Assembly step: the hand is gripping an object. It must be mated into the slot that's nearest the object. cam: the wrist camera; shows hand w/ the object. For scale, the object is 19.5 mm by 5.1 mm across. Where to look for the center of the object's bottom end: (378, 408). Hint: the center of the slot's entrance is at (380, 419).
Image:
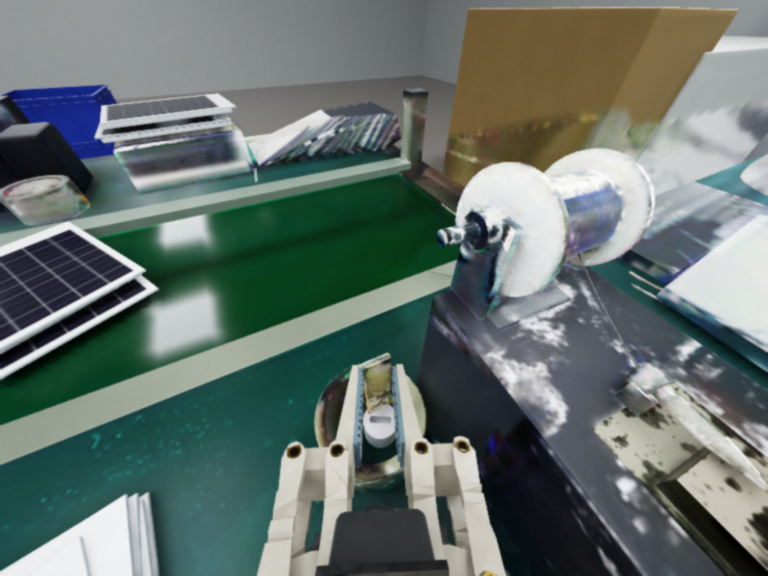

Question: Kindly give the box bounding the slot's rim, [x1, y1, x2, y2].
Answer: [369, 416, 391, 423]
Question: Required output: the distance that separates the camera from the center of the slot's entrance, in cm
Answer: 28.1 cm
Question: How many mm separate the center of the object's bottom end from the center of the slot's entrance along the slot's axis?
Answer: Can't tell exactly from this far: probably 22 to 51 mm. A closer look would settle it.
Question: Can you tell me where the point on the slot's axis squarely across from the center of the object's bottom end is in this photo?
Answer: (380, 407)
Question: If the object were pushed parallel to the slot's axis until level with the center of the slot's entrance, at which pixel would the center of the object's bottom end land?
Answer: (378, 420)
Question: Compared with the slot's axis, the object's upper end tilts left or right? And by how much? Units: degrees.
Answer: left, 0.2 deg
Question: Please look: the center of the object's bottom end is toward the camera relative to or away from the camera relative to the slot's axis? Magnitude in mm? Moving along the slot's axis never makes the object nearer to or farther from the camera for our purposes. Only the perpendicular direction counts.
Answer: toward, 1 mm
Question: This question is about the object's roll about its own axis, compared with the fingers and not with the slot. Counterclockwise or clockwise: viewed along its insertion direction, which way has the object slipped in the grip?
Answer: It has slipped counterclockwise in the grip.
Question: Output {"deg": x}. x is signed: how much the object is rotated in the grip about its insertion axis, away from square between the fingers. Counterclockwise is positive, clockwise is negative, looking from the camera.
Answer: {"deg": 23.0}
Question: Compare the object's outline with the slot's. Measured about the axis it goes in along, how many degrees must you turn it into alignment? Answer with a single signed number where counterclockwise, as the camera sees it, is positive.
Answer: -27.4 degrees
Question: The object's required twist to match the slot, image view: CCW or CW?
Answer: CW
